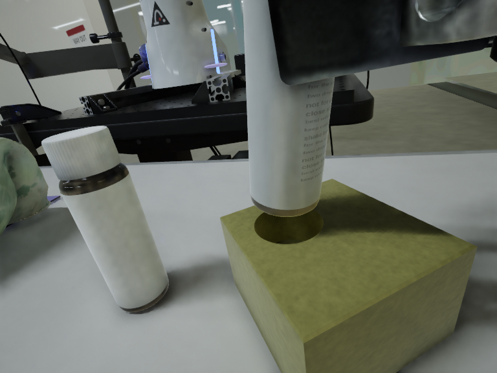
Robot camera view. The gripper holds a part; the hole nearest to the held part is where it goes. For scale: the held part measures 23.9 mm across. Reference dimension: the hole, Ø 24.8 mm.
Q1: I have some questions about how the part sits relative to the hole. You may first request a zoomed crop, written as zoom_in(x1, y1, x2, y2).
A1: zoom_in(170, 60, 390, 280)
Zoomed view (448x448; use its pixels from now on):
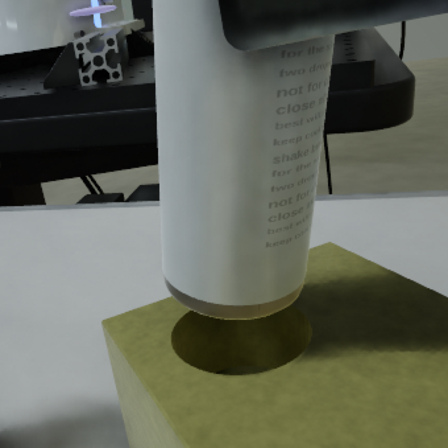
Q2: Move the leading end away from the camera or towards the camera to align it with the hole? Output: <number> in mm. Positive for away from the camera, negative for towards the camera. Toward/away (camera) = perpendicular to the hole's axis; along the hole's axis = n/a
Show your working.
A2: Leading end at (232, 283), hole at (239, 331)
Gap along the axis ≈ 9.6 mm
Pushed straight in, it lands at (237, 330)
Its miss has a component of 1.1 px away from the camera
Scale that way ≈ 3.12 px/mm
Offset = 1.1 / 3.12 = 0.4 mm
So: -0.4
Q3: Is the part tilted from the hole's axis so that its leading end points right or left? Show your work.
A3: Leading end at (232, 283)
30 mm back along its center line: (239, 107)
If it were straight, that would be at (214, 106)
The difference has a component of 24.3 px right
At about 6.93 px/mm, that's 24.3 / 6.93 = 3.5 mm
Its top leans asin(3.5 / 30) = 7° that way, so its leading end points left
So: left
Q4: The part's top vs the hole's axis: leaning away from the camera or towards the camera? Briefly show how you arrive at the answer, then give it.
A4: If it were straight, the part would be seen about 61° from end-on
It's seen about 57° from end-on
Its top leans 61 - 57 = 4° towards the camera, so its leading end points away from the camera
So: towards
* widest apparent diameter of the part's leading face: 137 px
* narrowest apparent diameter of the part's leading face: 74 px
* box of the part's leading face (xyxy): [164, 250, 301, 324]
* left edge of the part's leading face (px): (164, 283)
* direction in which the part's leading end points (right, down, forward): [0.04, 0.87, 0.50]
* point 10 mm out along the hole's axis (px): (234, 282)
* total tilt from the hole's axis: 8°
